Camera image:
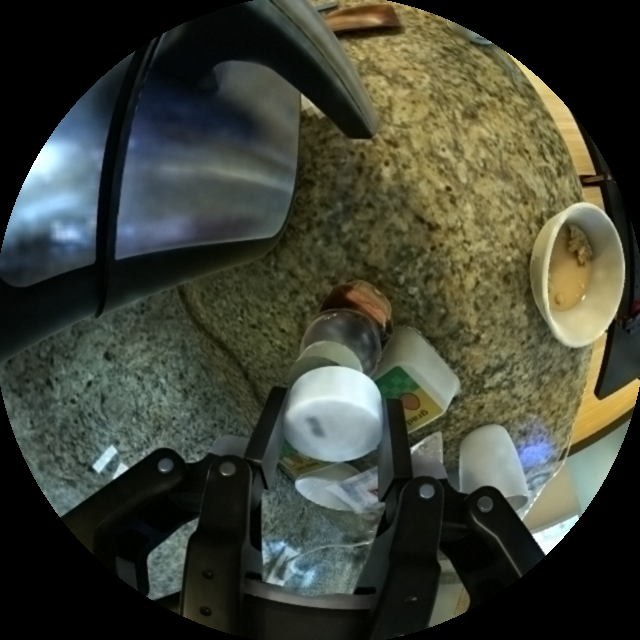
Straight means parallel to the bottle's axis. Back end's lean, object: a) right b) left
a
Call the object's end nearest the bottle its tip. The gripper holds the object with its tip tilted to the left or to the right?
The tip is tilted to the left.
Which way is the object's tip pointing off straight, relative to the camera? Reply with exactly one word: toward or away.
away
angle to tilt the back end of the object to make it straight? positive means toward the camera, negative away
-5°
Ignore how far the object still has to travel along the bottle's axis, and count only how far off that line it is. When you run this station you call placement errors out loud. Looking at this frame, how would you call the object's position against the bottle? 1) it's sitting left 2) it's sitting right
2
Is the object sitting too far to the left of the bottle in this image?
No
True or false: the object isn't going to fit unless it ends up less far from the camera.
False
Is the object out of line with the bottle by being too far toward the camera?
Yes
